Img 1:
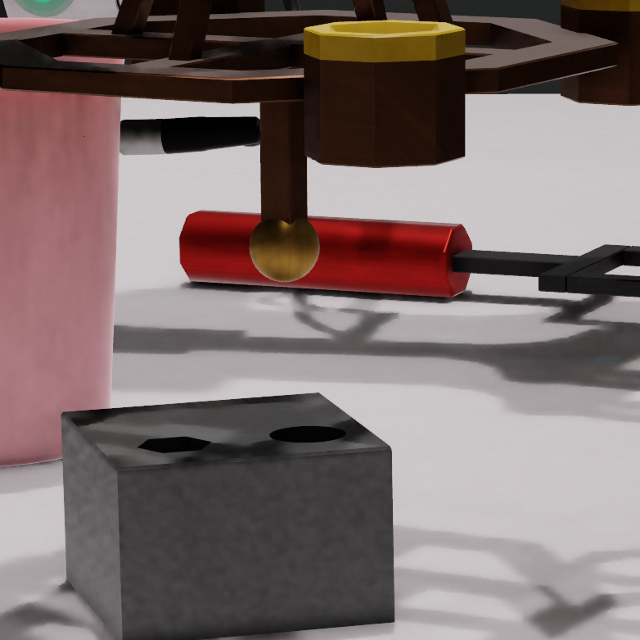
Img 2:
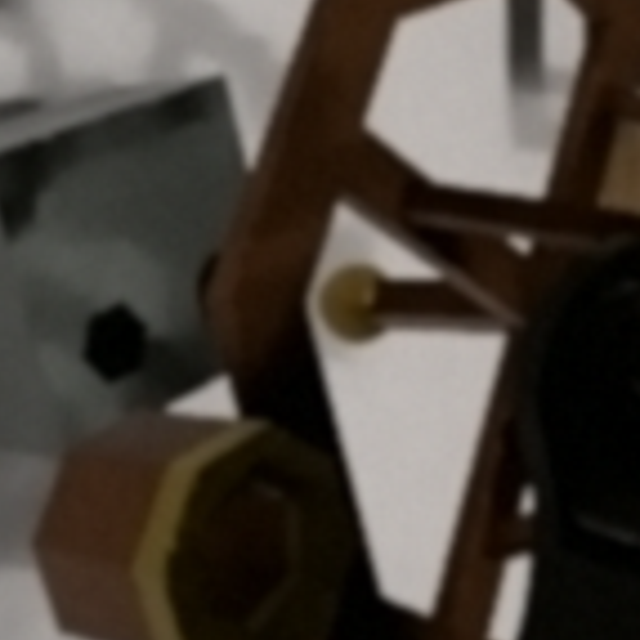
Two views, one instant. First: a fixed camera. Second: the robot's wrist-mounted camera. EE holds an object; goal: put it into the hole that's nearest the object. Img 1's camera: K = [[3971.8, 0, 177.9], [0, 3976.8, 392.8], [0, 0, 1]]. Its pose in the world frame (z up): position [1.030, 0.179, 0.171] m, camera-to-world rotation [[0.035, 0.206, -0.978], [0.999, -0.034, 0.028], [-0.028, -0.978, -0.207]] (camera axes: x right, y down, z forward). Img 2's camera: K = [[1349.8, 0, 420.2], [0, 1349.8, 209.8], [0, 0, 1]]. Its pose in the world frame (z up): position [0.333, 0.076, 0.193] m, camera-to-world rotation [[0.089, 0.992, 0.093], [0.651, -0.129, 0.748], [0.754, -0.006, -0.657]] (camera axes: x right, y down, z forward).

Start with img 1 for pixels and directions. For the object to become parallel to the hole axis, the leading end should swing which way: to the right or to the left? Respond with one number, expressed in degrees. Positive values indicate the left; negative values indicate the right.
-1

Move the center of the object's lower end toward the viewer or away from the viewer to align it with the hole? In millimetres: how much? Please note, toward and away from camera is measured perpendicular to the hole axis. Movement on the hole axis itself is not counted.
Away, 1.1 mm

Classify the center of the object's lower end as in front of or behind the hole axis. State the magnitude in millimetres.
In front, 1.1 mm
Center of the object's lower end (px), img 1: (284, 281)
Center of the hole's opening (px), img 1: (307, 434)
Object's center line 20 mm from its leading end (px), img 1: (283, 165)
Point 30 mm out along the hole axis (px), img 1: (304, 262)
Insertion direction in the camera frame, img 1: [0.03, 0.98, 0.21]
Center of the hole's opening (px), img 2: (227, 287)
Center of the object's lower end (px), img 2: (329, 302)
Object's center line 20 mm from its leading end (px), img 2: (431, 305)
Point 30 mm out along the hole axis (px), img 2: (359, 293)
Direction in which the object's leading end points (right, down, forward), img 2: [-0.76, 0.03, 0.65]
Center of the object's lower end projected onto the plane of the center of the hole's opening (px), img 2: (212, 296)
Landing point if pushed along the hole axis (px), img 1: (288, 436)
